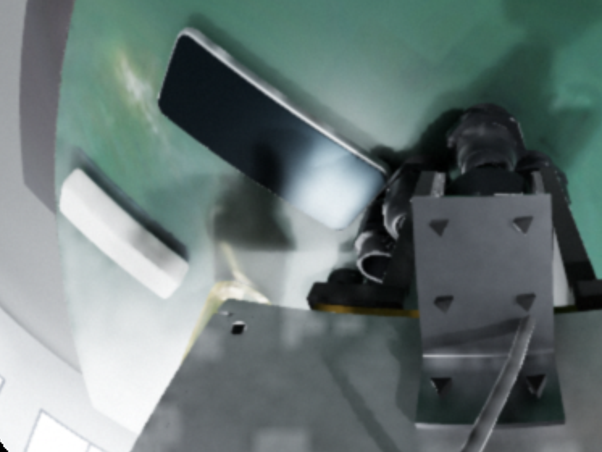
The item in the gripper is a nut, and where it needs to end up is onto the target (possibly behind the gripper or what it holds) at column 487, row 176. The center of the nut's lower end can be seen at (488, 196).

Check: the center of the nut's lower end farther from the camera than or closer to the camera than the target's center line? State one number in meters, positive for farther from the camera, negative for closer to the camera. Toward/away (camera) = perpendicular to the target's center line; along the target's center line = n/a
-0.0054
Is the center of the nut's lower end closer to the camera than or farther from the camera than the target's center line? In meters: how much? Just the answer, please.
0.0054 m closer
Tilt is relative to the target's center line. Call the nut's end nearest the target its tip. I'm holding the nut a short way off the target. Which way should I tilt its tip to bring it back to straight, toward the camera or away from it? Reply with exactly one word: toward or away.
away
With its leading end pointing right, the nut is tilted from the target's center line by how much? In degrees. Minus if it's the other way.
0
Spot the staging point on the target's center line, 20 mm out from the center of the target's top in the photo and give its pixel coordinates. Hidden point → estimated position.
(488, 204)
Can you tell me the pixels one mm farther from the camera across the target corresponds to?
1.5
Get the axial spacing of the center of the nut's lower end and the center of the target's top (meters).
0.0201
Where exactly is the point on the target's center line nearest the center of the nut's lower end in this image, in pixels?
(488, 204)
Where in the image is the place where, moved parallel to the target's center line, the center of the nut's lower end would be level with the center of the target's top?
(487, 168)
